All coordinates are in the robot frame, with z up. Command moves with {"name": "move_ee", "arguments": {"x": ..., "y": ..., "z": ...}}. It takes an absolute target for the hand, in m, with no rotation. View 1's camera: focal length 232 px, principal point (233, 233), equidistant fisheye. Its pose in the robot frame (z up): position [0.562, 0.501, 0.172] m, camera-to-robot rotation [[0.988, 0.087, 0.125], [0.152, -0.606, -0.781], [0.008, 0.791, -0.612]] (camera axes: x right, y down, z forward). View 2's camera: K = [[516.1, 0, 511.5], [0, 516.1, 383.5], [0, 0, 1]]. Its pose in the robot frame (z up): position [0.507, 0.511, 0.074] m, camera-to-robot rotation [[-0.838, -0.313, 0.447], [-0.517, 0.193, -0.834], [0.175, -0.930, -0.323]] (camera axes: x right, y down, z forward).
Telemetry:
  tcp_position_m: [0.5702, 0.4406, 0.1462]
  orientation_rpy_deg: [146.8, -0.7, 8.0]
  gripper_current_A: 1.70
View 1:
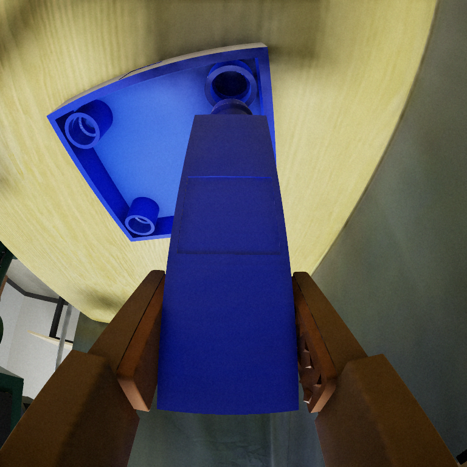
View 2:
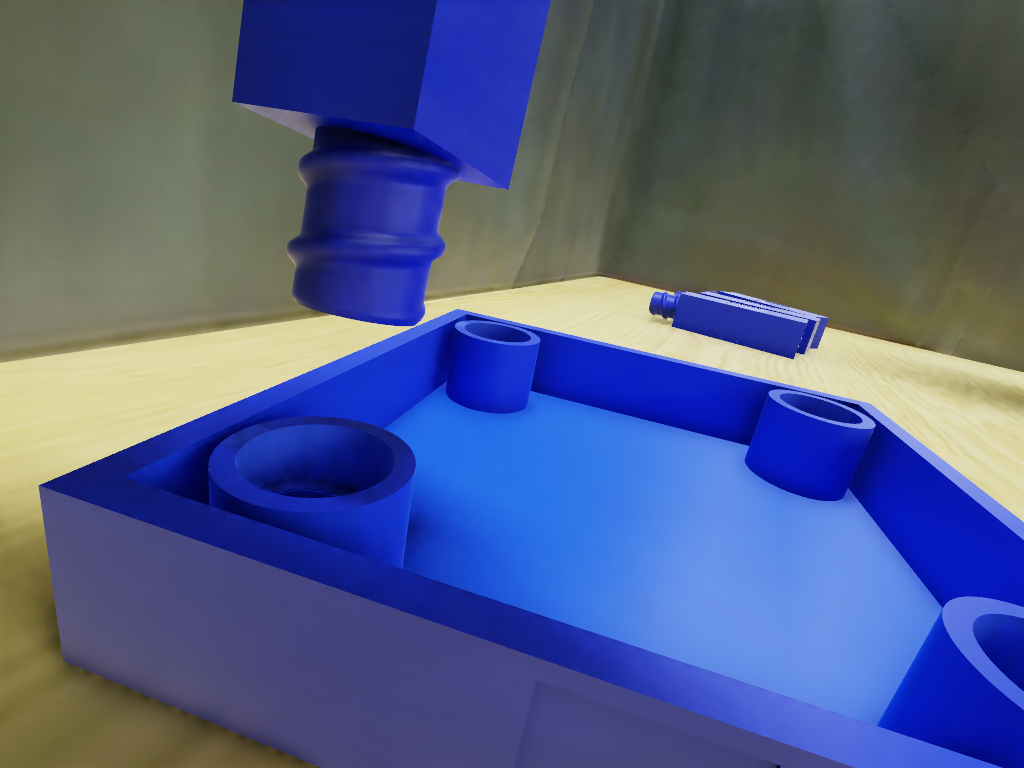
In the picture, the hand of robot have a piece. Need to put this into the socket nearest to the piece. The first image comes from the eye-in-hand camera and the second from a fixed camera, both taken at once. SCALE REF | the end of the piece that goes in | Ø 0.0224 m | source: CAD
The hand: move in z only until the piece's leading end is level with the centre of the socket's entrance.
{"name": "move_ee", "arguments": {"x": 0.5702, "y": 0.4406, "z": 0.1225}}

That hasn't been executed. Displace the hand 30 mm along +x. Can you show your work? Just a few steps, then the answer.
Now at [0.5702, 0.4406, 0.1462]
Move by [0.0300, 0.0000, 0.0000]
x: 0.5702 + 0.0300 = 0.6002
y: 0.4406 + 0.0000 = 0.4406
z: 0.1462 + 0.0000 = 0.1462
Final answer: {"name": "move_ee", "arguments": {"x": 0.6002, "y": 0.4406, "z": 0.1462}}
